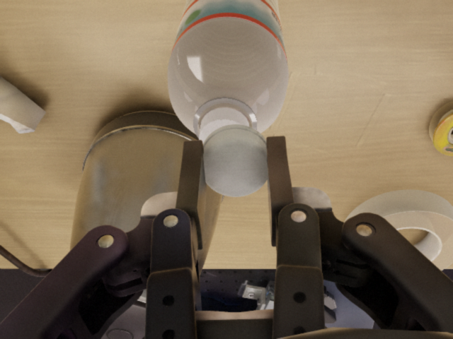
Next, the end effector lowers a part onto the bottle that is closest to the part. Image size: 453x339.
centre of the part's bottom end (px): (235, 155)
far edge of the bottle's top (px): (223, 159)
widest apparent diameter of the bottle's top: 51 px
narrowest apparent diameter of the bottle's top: 40 px
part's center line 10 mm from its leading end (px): (235, 168)
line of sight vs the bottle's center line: 38 deg
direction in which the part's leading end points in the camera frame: [0.02, -0.54, 0.84]
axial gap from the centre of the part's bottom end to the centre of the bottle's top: 13.7 mm
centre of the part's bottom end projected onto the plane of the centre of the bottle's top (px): (236, 134)
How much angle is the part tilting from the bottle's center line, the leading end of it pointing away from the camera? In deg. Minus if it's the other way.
9
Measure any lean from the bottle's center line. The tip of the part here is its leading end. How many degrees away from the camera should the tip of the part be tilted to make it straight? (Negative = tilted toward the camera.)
-9°
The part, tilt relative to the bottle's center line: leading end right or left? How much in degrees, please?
0 deg
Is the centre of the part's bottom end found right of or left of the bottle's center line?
right
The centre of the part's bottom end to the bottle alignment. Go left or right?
left
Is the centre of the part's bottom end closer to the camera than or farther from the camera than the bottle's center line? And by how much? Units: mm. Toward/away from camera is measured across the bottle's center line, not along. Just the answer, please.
closer, 3.3 mm
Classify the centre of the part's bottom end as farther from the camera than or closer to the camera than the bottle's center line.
closer
